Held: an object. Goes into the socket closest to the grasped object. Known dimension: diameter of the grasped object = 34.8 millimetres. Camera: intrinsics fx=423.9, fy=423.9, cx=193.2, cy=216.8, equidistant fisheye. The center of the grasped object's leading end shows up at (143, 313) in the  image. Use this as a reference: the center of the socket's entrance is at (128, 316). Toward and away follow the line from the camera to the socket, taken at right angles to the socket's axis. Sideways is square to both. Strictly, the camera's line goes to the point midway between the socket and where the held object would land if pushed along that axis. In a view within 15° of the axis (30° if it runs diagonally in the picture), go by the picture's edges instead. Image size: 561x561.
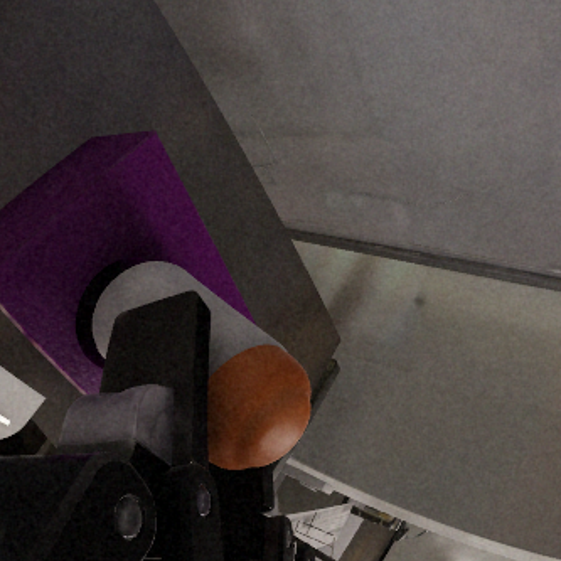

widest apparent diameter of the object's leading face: 111 px
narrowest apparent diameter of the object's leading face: 87 px
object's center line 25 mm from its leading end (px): (189, 355)
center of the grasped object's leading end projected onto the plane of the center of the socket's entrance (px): (136, 309)
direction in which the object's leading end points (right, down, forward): [-0.55, -0.26, 0.80]
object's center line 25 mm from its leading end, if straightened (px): (201, 339)
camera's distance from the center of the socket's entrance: 12.8 cm
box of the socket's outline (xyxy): [75, 257, 173, 370]

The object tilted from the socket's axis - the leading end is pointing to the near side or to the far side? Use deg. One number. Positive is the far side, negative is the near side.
2

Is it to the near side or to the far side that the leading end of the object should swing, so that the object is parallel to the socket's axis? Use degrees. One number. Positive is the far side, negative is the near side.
-2

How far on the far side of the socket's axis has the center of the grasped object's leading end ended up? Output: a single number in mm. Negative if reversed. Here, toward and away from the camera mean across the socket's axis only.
1.7

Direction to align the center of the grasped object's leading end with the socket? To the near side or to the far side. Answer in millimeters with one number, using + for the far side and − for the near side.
-1.7
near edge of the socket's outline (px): (82, 293)
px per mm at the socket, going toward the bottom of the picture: 3.3

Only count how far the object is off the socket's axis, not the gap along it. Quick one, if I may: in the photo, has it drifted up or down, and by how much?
Up, 2.8 mm

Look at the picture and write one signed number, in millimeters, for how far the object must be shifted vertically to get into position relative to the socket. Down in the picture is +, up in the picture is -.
+2.8 mm
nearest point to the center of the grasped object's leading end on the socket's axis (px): (135, 319)
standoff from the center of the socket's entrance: 3.8 mm
